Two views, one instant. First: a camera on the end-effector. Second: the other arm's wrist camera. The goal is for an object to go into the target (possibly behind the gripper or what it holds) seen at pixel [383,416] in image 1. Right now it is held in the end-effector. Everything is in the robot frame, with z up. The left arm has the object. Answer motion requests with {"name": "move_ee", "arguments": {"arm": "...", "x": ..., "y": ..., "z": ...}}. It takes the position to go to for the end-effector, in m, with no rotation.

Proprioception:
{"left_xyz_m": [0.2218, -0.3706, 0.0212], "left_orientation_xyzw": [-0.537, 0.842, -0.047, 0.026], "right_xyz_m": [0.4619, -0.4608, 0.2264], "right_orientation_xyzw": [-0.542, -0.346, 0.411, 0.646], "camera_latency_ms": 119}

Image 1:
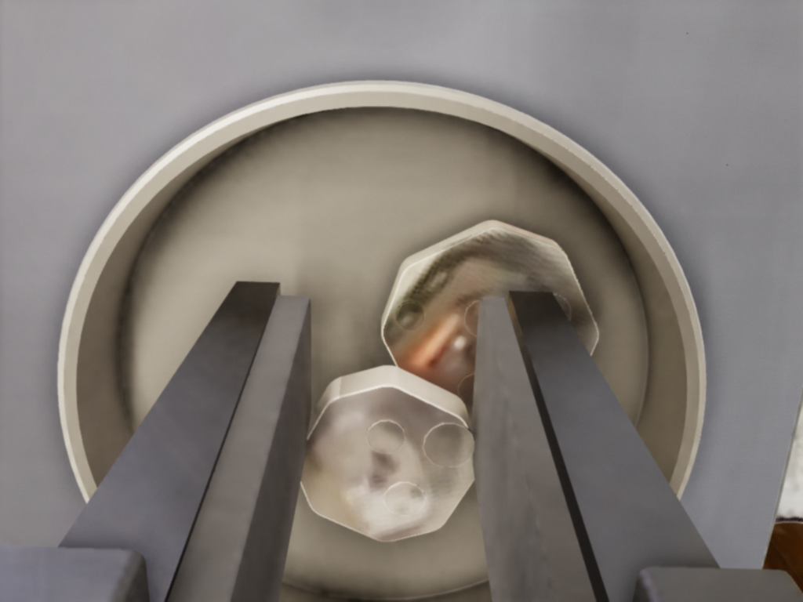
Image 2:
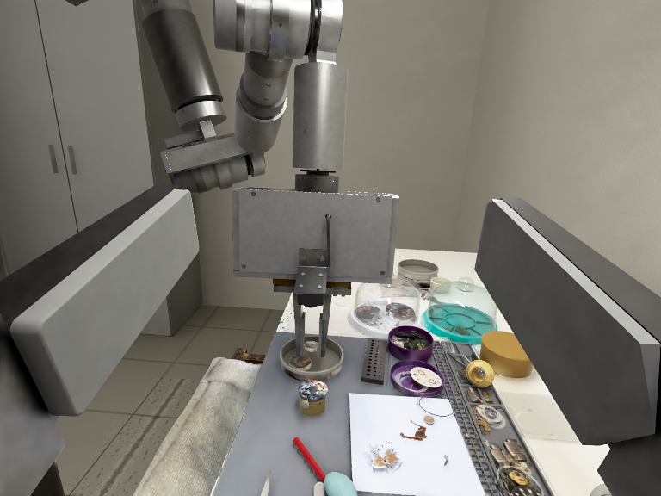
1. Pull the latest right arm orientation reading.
[-0.542, -0.346, 0.411, 0.646]

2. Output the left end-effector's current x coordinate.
0.2218
